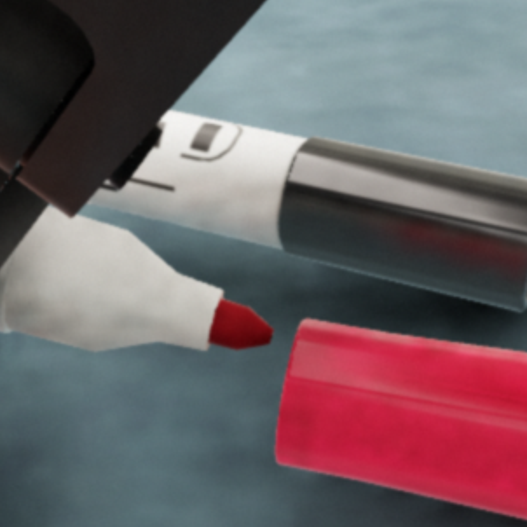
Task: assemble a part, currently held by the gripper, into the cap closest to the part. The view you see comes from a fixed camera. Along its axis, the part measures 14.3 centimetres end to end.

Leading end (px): [271, 336]
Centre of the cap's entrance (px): [290, 390]
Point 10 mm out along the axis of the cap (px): [193, 372]
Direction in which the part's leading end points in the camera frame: [0.96, 0.28, -0.04]
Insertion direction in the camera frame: [0.97, 0.19, -0.12]
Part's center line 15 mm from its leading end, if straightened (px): [129, 310]
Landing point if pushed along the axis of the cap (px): [300, 342]

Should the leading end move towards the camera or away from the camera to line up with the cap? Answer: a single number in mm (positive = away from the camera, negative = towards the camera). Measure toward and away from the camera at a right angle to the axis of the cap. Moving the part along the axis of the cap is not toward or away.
-1.5

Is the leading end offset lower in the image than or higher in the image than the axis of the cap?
Higher

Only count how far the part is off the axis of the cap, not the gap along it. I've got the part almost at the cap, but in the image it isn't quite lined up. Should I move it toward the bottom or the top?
bottom

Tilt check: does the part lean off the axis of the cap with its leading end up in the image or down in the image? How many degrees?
5 deg down
